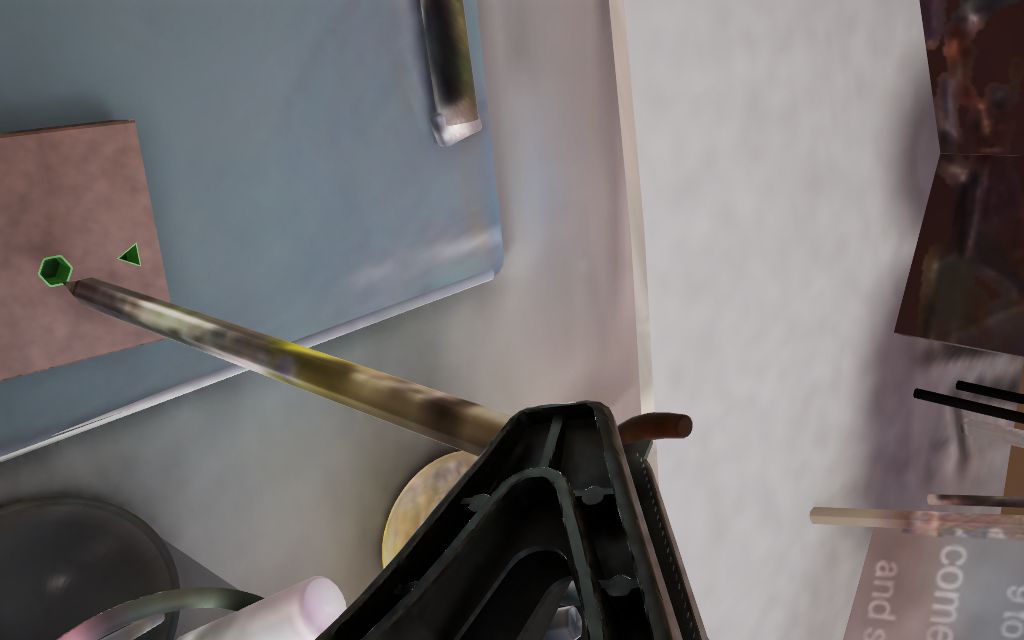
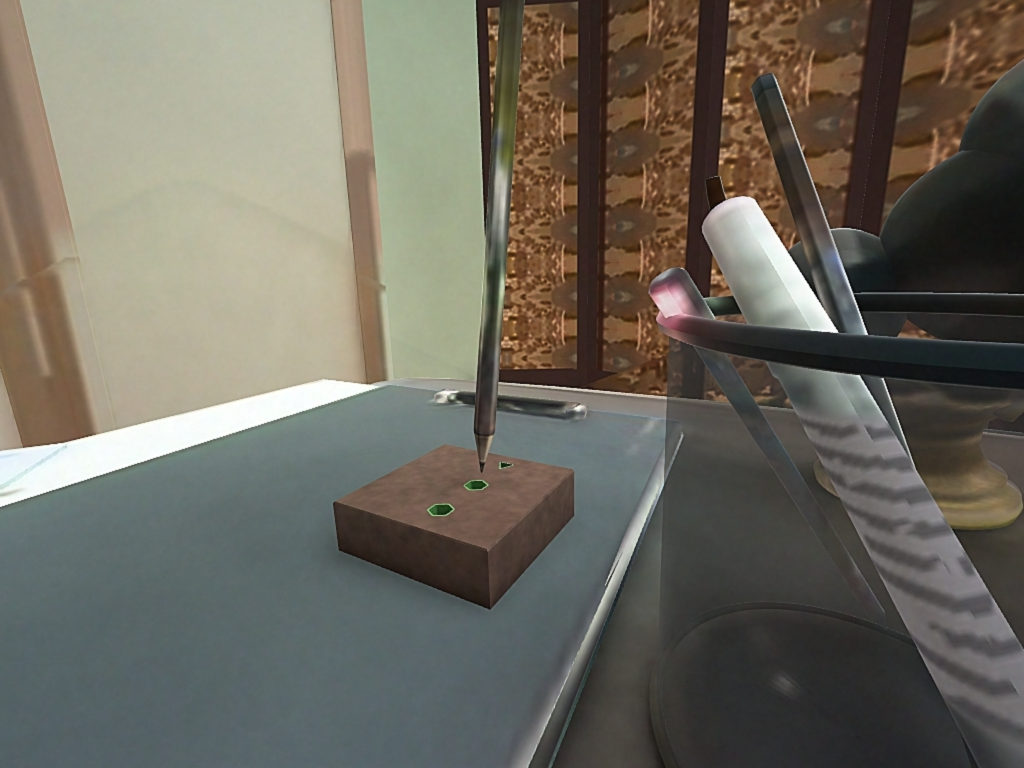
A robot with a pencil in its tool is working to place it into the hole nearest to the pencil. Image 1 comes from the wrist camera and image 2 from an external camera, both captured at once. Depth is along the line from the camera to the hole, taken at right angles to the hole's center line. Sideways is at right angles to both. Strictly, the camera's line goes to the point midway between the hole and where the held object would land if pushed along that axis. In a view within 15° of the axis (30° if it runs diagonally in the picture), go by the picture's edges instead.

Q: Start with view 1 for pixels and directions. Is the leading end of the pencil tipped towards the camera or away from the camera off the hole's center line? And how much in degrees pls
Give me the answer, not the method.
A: Towards, 7 deg

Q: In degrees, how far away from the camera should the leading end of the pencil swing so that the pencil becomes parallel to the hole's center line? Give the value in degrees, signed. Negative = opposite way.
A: +7

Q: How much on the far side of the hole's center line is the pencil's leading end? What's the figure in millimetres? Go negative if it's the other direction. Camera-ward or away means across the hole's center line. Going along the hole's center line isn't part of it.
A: +1.8

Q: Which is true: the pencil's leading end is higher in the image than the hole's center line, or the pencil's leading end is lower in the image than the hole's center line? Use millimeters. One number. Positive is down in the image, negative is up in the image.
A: +1.8

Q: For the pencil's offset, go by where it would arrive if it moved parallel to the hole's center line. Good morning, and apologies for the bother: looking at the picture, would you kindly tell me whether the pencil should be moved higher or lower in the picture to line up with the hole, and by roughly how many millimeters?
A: Higher, by 1.8 mm
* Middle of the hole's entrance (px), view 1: (55, 271)
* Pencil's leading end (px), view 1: (63, 282)
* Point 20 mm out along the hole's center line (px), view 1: (76, 281)
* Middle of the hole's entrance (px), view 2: (475, 485)
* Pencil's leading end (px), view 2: (481, 472)
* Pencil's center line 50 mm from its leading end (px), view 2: (491, 327)
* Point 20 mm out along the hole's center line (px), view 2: (473, 431)
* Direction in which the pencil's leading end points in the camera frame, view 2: [-0.07, 0.99, 0.14]
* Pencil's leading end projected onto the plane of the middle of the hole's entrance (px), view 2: (482, 486)
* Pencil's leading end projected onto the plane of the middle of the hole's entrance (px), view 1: (58, 280)

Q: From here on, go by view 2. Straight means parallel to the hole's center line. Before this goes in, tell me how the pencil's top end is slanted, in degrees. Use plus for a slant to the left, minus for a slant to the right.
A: -6°

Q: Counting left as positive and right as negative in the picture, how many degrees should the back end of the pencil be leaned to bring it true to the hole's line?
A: 6°
